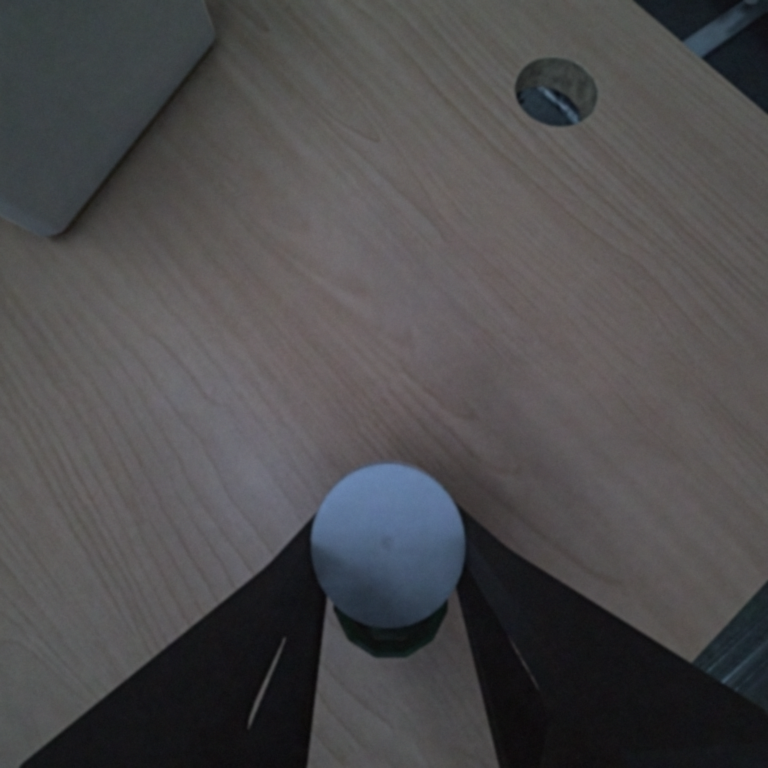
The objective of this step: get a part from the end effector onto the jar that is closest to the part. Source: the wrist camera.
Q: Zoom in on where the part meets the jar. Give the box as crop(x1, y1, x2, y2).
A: crop(180, 318, 630, 768)
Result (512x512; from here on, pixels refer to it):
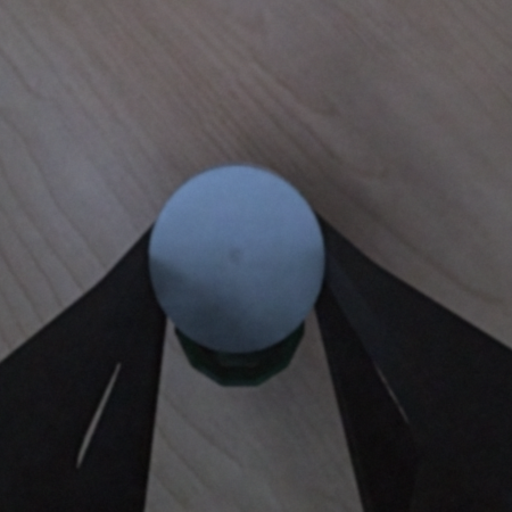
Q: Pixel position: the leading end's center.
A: (236, 244)
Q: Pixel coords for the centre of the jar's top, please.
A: (239, 314)
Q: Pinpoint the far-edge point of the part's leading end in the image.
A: (241, 333)
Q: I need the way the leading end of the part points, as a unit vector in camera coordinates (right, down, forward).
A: [0.00, 0.16, 0.99]
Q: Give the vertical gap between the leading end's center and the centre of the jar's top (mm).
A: 7.2
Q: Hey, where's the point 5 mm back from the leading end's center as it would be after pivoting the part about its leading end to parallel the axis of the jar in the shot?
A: (236, 250)
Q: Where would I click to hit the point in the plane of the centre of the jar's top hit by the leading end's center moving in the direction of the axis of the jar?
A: (235, 236)
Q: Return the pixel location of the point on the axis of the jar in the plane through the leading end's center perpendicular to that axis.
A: (240, 328)
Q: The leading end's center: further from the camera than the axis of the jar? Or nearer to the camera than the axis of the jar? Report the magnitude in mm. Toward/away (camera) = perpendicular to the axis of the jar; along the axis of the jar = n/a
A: 19.4 mm nearer
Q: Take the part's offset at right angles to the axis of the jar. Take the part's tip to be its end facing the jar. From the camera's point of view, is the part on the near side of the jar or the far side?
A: The near side.
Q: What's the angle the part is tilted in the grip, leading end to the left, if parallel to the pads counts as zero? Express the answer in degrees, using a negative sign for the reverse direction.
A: 0
